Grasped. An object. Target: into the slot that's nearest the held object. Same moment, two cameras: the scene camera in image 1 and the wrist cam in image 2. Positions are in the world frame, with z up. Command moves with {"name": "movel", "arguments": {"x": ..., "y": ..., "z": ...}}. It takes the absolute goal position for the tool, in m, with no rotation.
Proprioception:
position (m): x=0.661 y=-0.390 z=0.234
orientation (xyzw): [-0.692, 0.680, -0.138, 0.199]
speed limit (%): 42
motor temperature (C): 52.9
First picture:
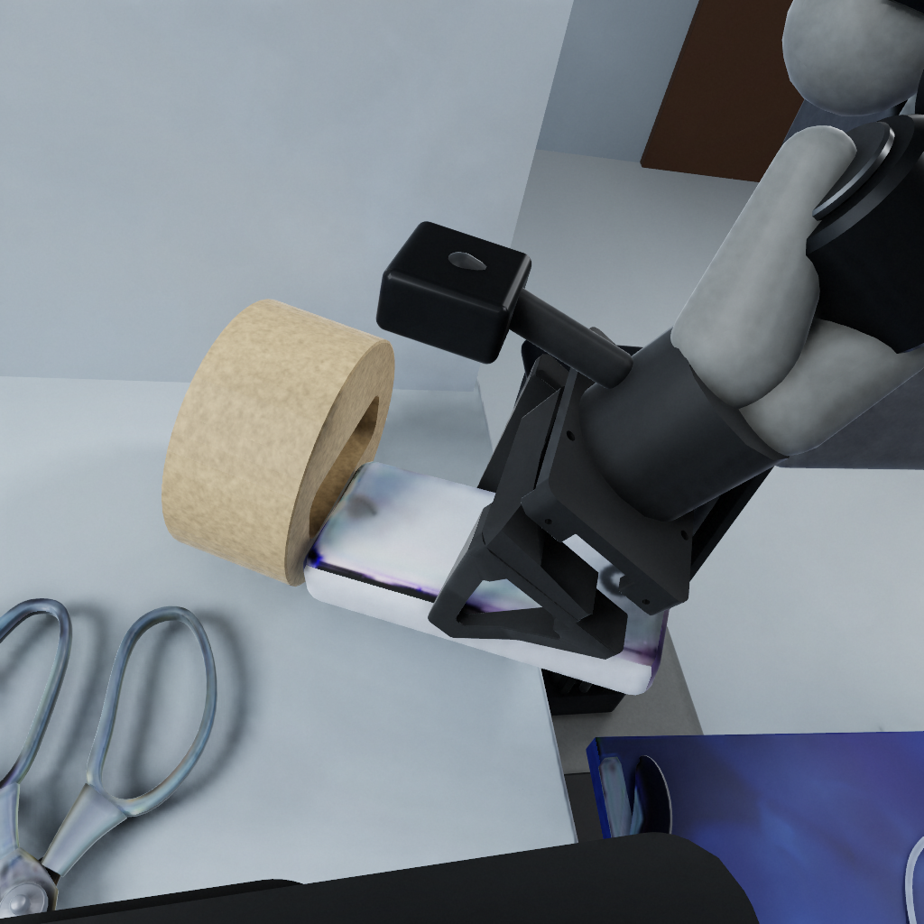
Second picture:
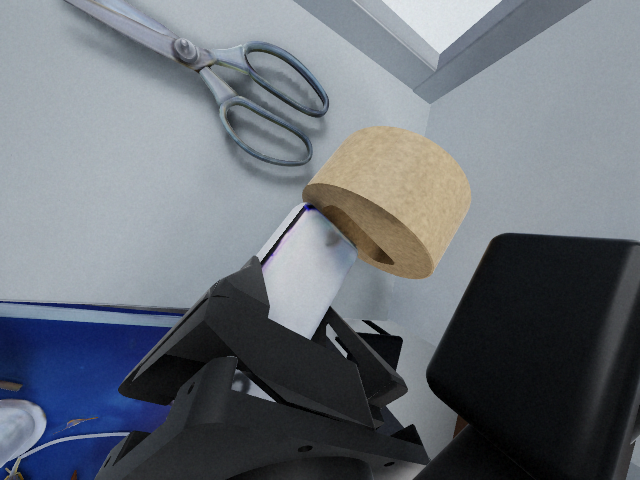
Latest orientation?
[-0.692, 0.680, -0.138, 0.199]
